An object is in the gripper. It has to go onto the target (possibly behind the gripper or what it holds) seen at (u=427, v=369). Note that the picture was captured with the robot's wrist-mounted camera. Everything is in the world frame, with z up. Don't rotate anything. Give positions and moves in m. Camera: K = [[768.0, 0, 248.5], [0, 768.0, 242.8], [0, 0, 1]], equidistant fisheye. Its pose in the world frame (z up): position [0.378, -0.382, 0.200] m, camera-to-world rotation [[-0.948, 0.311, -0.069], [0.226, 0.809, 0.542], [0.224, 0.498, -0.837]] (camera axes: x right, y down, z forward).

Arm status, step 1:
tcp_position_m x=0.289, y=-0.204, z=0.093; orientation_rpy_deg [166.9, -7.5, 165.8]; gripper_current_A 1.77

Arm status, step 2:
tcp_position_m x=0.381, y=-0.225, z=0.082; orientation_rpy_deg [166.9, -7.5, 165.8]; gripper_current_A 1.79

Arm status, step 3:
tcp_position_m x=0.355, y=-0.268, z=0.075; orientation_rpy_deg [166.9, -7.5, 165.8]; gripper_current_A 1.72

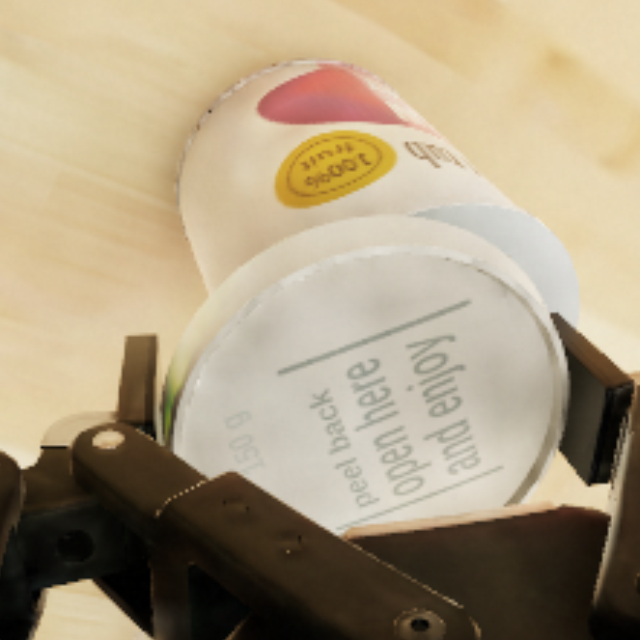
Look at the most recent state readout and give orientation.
[166.9, -7.5, 165.8]

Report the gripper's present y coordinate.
-0.268 m

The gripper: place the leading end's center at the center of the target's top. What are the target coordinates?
x=0.339, y=-0.264, z=0.065

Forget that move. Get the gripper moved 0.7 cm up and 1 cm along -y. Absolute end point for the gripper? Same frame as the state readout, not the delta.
x=0.355, y=-0.278, z=0.082
